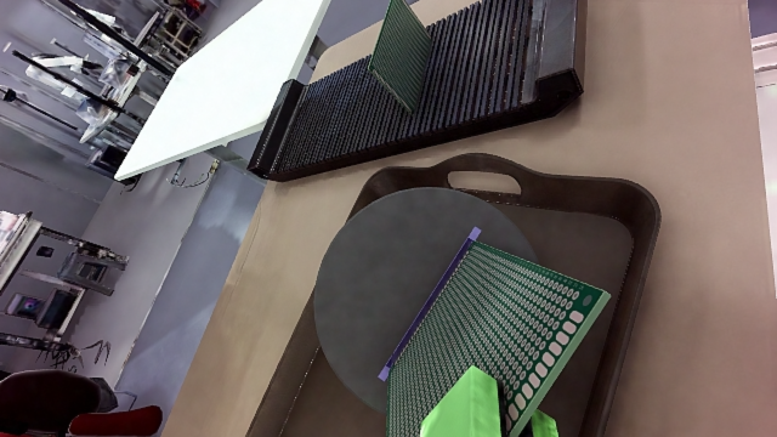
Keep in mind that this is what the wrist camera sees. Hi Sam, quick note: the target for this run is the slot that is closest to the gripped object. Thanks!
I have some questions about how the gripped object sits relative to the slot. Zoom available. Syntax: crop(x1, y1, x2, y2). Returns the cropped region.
crop(300, 190, 510, 400)
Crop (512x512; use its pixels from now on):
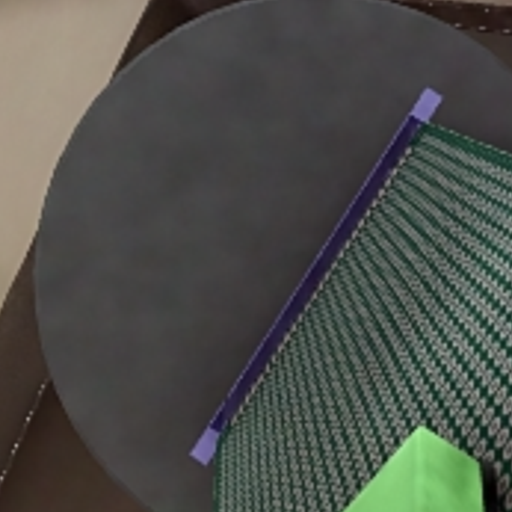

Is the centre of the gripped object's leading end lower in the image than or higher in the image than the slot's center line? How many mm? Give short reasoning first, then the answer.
Leading end at (322, 283), slot at (318, 272)
Gap along the axis ≈ 12.1 mm
Pushed straight in, it lands at (316, 276)
Its miss has a component of 4.2 px toward the bottom of the picture
Scale that way ≈ 4.58 px/mm
Offset = 4.2 / 4.58 = 0.9 mm
So: 0.9 mm lower

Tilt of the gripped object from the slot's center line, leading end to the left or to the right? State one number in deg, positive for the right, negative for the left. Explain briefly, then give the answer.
Leading end at (322, 283)
50 mm back along its center line: (354, 366)
If it were straight, that would be at (357, 324)
The difference has a component of 4.2 px to the left
At about 6.45 px/mm, that's 4.2 / 6.45 = 0.7 mm
Its back end leans asin(0.7 / 50) = 1° that way, so its leading end points to the right
So: 1

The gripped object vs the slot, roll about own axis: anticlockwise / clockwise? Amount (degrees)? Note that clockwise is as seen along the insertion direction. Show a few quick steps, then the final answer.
Across its leading end, its midline runs from (219, 442) to (426, 123)
Matched to the slot, that would run from (216, 440) to (429, 125)
So it's rolled about 1° anticlockwise
So: 1 degree anticlockwise

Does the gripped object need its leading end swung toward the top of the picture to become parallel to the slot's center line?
no

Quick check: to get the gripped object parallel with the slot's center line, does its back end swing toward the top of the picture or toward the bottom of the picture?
up

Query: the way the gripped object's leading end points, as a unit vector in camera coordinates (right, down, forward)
[0.02, -0.02, 1.00]

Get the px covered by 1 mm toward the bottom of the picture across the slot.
4.6

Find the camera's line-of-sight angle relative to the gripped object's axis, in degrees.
15

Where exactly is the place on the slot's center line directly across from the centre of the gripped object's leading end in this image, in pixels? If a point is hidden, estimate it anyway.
(325, 279)

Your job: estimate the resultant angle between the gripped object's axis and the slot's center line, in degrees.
7
